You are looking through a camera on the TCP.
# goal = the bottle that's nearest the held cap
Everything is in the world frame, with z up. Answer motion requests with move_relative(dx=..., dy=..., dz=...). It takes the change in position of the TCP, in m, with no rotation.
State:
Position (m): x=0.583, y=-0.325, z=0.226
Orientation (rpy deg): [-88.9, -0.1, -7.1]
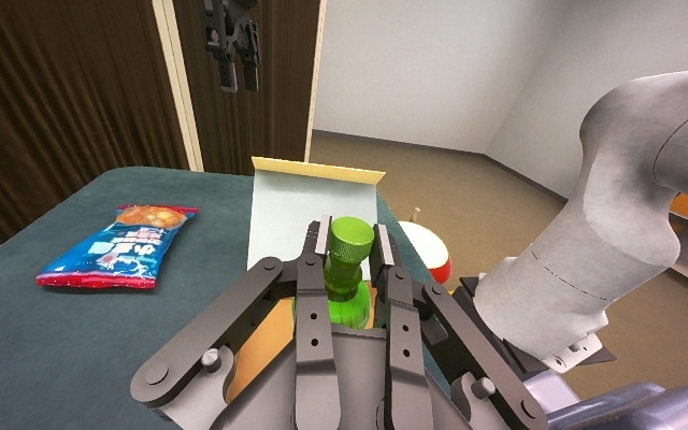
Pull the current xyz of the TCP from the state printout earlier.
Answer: x=0.583, y=-0.325, z=0.226
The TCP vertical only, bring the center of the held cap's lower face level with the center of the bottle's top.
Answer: move_relative(dx=0.000, dy=0.000, dz=-0.013)
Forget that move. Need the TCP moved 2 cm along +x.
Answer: move_relative(dx=0.020, dy=0.000, dz=0.000)
